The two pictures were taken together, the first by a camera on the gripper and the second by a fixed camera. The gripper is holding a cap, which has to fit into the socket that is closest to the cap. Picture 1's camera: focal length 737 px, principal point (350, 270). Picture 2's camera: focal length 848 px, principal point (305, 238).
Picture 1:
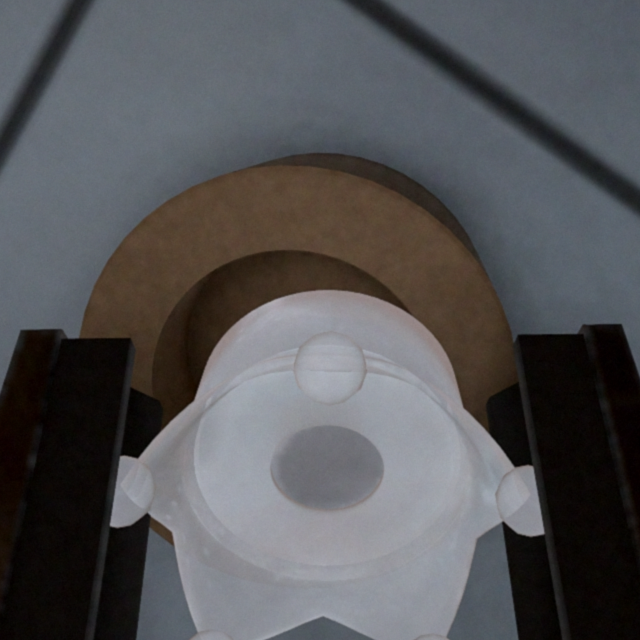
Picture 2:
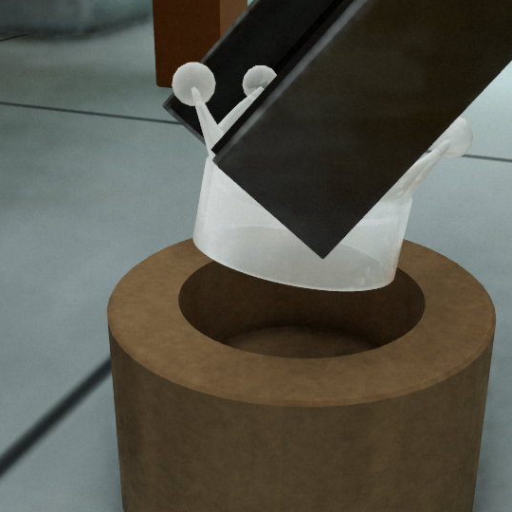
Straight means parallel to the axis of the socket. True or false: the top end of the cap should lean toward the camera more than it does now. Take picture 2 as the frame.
True

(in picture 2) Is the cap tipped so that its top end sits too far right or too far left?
right

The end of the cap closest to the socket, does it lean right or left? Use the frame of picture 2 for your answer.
It leans left.

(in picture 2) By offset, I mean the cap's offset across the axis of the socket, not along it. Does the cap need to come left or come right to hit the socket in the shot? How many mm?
Right, 1.6 mm

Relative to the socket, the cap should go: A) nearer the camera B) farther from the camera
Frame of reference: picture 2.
A

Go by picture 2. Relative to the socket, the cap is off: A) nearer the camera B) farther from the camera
B
